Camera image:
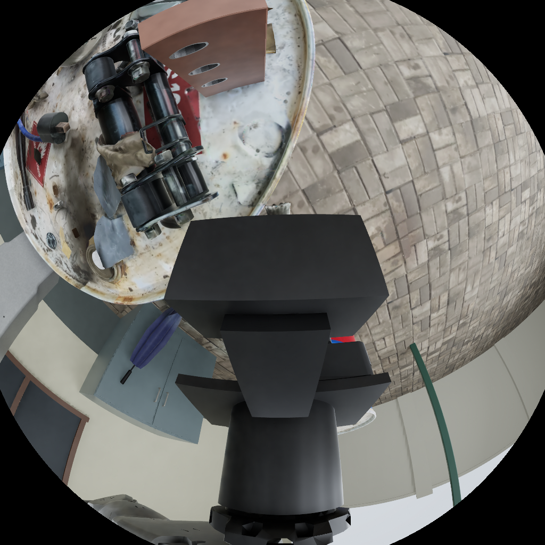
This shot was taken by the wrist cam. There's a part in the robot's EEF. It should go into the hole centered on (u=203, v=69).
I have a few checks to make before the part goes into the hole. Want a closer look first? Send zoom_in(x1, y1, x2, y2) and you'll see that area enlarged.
zoom_in(100, 0, 350, 250)
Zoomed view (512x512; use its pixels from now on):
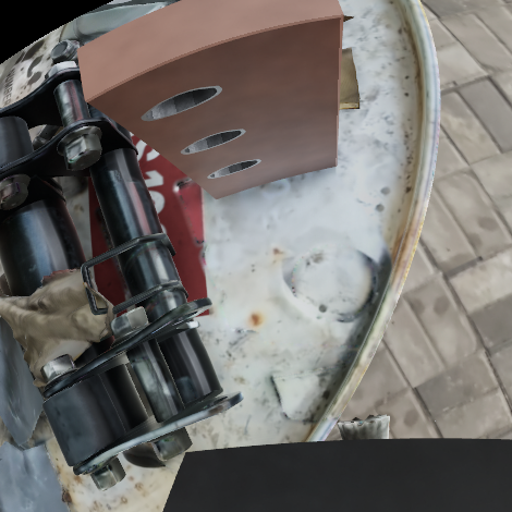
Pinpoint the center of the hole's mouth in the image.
[212, 141]
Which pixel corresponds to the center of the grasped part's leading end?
[363, 416]
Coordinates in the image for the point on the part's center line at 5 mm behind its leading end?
[364, 431]
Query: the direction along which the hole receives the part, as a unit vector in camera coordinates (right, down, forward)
[-0.22, -0.80, -0.55]
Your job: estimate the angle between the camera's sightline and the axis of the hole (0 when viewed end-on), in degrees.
63
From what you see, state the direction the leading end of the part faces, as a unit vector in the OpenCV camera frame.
[-0.06, -0.80, -0.60]
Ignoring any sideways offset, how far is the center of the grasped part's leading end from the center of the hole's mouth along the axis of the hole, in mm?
103.7 mm
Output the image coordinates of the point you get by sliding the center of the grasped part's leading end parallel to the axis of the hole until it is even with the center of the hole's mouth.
[282, 107]
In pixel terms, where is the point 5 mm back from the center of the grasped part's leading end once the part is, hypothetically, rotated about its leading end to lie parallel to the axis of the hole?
[367, 431]
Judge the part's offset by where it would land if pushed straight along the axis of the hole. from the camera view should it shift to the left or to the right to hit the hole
to the left
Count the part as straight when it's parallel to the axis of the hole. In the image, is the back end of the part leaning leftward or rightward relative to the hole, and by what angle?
Leftward, 9°
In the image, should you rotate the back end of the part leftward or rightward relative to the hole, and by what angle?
Rightward, 9°
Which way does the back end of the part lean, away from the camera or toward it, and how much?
Away from the camera, 4 degrees.
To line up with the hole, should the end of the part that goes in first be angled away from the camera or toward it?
away
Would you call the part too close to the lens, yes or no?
Yes
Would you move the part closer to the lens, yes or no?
No
